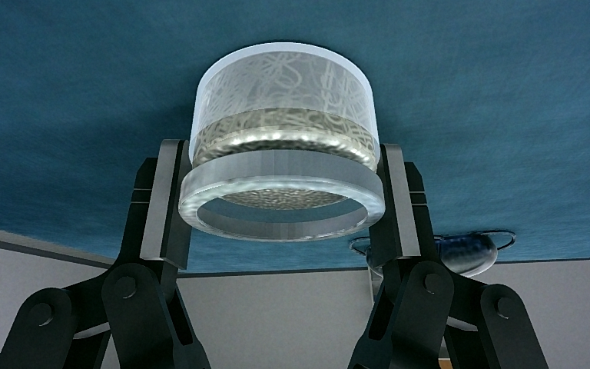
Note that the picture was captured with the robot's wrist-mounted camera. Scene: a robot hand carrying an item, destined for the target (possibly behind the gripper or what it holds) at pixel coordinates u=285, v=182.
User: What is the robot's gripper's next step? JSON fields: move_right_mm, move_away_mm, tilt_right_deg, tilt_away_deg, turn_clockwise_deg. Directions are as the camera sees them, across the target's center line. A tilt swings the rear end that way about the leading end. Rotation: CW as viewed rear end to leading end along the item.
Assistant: {"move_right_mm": 0.7, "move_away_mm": -5.1, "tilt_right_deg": 0, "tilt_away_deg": 0, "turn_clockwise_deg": 0}
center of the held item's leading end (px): [283, 196]
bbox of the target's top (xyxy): [192, 133, 377, 211]
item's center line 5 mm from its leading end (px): [283, 211]
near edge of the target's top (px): [285, 132]
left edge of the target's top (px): [194, 182]
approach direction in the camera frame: [-0.01, -0.92, 0.40]
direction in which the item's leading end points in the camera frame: [-0.02, -0.92, 0.39]
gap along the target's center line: 2.9 mm
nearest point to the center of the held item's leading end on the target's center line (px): [285, 190]
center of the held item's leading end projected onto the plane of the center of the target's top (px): [283, 188]
